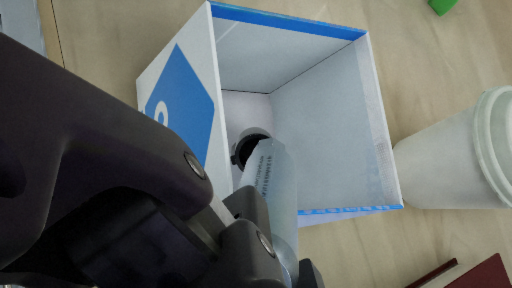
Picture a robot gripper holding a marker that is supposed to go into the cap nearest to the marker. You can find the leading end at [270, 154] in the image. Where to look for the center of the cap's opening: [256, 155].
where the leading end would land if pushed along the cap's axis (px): [267, 147]
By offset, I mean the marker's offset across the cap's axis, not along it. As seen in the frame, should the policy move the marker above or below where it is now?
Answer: Below
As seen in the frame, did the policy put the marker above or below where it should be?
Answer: Above
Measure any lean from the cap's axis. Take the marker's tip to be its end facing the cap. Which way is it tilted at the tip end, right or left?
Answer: right
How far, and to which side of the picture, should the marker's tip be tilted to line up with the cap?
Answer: 6° to the left
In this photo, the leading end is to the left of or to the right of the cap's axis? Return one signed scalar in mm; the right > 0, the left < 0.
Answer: 5.6
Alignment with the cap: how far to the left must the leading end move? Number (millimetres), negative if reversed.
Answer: 5.6
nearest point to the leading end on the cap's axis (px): [258, 163]
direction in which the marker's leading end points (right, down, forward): [0.07, -0.23, 0.97]
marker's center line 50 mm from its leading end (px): [264, 189]
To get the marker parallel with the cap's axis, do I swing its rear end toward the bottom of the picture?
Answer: no
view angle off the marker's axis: 15 deg
